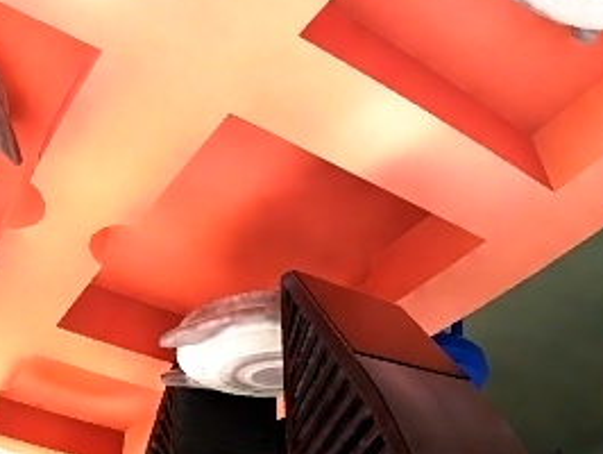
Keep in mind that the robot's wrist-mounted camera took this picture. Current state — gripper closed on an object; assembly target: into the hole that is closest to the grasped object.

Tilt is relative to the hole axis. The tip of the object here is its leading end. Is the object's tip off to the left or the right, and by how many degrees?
The left, 2°
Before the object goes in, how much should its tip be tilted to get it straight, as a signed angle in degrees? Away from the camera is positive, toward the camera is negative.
+6°
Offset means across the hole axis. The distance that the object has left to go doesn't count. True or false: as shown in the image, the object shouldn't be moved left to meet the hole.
False
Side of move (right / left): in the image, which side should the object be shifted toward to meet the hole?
Left
